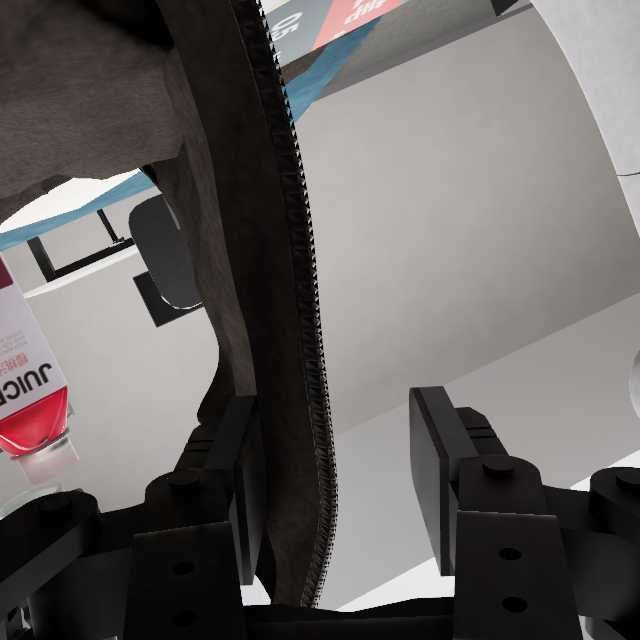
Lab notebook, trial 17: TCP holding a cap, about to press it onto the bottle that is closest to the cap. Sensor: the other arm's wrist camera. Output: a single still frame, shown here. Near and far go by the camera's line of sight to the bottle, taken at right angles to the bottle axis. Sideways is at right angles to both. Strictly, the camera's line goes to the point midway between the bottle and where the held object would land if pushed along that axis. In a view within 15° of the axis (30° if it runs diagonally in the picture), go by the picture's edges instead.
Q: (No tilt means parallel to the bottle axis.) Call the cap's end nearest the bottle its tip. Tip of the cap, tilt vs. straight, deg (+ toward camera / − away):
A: 5°
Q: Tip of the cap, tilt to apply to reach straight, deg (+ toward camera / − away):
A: -5°
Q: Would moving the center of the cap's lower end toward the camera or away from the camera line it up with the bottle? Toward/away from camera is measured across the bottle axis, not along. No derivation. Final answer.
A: away
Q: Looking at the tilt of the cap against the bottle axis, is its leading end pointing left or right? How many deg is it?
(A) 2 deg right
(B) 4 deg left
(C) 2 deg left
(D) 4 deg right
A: D
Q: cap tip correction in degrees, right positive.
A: -4
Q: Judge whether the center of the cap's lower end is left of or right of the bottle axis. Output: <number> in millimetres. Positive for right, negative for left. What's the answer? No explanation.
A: -20.4
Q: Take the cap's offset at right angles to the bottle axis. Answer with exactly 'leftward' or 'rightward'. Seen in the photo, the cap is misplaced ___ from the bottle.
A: leftward
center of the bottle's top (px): [54, 471]
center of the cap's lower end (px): [30, 498]
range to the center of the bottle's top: 52.8 cm
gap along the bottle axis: 6.2 mm
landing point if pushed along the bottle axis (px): [25, 490]
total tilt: 6 deg
